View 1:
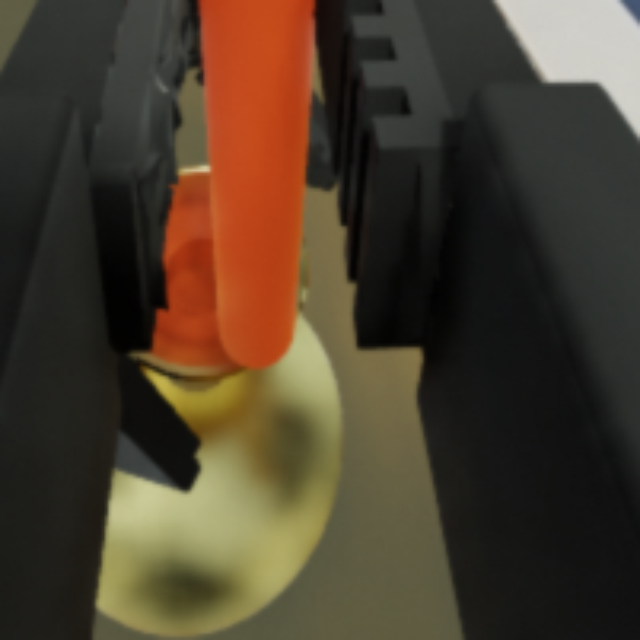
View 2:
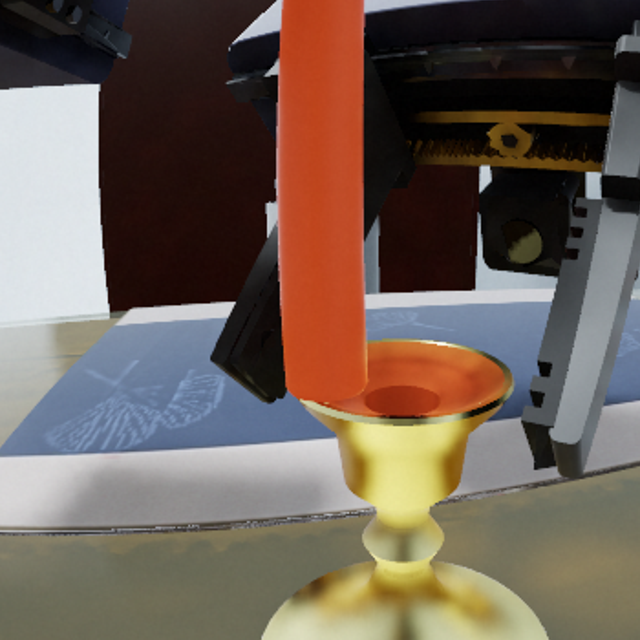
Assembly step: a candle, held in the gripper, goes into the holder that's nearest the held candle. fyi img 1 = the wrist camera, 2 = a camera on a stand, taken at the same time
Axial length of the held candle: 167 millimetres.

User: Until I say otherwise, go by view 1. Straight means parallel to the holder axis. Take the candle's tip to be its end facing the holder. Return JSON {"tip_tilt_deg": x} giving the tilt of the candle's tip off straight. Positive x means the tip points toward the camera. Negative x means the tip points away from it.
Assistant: {"tip_tilt_deg": -2}
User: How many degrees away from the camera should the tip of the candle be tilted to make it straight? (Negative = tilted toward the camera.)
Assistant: -2°
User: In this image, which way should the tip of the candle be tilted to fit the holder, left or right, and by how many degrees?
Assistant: Left, 4 degrees
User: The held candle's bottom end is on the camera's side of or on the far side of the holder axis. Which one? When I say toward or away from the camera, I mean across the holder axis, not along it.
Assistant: Camera's side
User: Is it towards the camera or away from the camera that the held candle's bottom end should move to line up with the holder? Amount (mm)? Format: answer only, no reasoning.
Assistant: Away, 10.0 mm
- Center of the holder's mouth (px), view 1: (203, 258)
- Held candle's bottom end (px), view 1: (256, 328)
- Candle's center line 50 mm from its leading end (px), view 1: (257, 136)
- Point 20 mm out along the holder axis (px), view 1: (208, 189)
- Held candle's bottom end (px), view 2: (327, 389)
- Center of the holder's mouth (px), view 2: (402, 370)
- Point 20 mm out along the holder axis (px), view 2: (403, 243)
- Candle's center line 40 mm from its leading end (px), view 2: (320, 99)
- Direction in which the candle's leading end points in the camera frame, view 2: [0.00, 0.97, 0.24]
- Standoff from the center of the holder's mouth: 0.5 mm
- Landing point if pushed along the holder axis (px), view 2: (327, 393)
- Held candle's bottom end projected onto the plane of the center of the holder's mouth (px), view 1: (256, 330)
